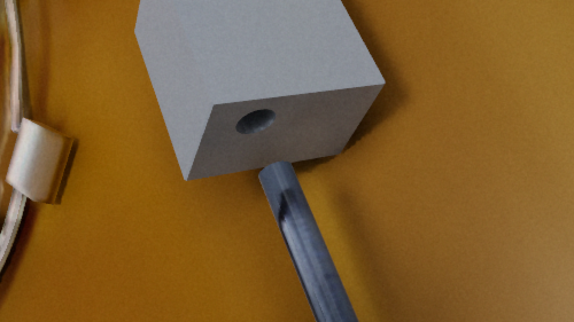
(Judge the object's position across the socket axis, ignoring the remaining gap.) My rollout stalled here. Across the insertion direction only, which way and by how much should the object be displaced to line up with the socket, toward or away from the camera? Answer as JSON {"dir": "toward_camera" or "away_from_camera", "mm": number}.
{"dir": "toward_camera", "mm": 4.1}
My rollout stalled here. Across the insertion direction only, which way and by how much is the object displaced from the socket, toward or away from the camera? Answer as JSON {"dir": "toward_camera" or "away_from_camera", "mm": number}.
{"dir": "away_from_camera", "mm": 4.1}
